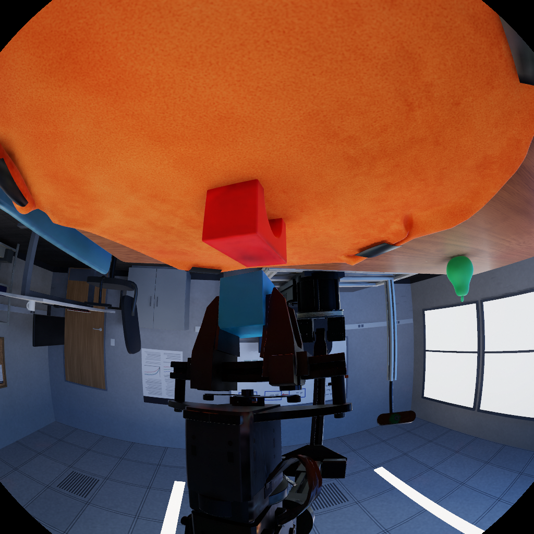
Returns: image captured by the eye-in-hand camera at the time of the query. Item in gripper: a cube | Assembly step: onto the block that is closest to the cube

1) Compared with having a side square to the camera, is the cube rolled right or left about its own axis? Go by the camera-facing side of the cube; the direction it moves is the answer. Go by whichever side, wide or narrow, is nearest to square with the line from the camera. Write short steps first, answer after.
Across its leading end, its midline runs from (230, 287) to (270, 280)
Square to the camera, that would run from (228, 283) to (271, 283)
So it's rolled about 22° left
Answer: left

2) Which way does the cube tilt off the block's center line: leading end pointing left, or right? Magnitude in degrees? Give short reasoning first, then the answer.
Leading end at (250, 283)
20 mm back along its center line: (250, 316)
If it were straight, that would be at (249, 317)
The difference has a component of 0.4 px right
At about 1.74 px/mm, that's 0.4 / 1.74 = 0.2 mm
Its back end leans asin(0.2 / 20) = 1° that way, so its leading end points left
Answer: left, 1°

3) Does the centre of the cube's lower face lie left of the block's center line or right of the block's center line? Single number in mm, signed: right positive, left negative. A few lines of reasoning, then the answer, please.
Leading end at (250, 283), block at (250, 254)
Gap along the axis ≈ 15.0 mm
Pushed straight on, it lands at (250, 259)
Its miss has a component of 0.2 px left
Scale that way ≈ 1.7 px/mm
Offset = 0.2 / 1.7 = 0.1 mm
Answer: -0.1

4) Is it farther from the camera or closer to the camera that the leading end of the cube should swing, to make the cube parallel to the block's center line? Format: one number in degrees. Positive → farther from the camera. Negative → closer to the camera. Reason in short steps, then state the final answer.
If it were straight, the cube would be seen about 81° from end-on
It's seen about 66° from end-on
Its back end leans 81 - 66 = 15° closer to the camera, so its leading end points farther from the camera
Answer: -15

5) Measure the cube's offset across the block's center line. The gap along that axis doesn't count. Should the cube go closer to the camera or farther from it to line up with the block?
Closer

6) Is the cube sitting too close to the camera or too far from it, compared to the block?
Too far

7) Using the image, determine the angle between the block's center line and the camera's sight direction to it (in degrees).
73°

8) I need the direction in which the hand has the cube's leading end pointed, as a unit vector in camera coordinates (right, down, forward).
[-0.03, -0.89, 0.46]

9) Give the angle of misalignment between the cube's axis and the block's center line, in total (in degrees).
14°
